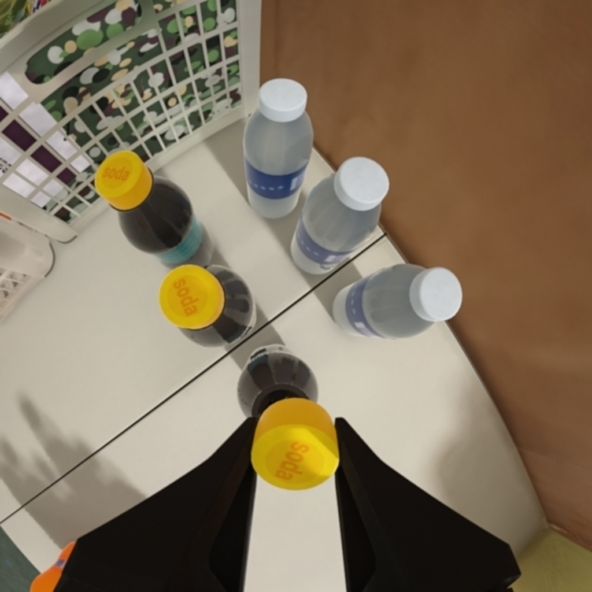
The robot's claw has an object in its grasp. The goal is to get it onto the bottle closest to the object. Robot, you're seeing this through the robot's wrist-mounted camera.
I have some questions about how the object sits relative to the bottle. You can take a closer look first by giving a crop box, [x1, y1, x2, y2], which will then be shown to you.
[240, 340, 390, 490]
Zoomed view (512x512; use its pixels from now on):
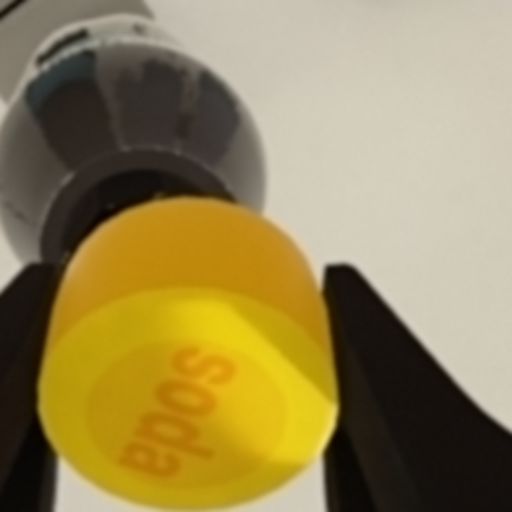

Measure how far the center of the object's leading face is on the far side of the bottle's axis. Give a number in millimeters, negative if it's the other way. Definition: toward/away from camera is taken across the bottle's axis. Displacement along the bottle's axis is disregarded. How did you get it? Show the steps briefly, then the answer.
Leading end at [190, 310], bottle at [151, 280]
Gap along the axis ≈ 24.2 mm
Pushed straight on, it lands at [171, 249]
Its miss has a component of 25.2 px toward the camera
Scale that way ≈ 7.23 px/mm
Offset = 25.2 / 7.23 = 3.5 mm
So: -3.5

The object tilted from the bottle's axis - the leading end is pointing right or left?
Right

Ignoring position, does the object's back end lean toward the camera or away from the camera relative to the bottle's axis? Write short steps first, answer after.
Leading end at [190, 310]
10 mm back along its center line: [189, 363]
If it were straight, that would be at [200, 343]
The difference has a component of 18.0 px away from the camera
At about 9.12 px/mm, that's 18.0 / 9.12 = 2.0 mm
Its back end leans asin(2.0 / 10) = 12° that way, so its leading end points toward the camera
So: Away

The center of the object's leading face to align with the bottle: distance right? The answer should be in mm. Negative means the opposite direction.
-3.5

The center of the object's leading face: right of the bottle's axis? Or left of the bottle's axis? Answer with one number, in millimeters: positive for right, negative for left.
3.5

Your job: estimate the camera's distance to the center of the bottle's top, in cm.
13.9 cm
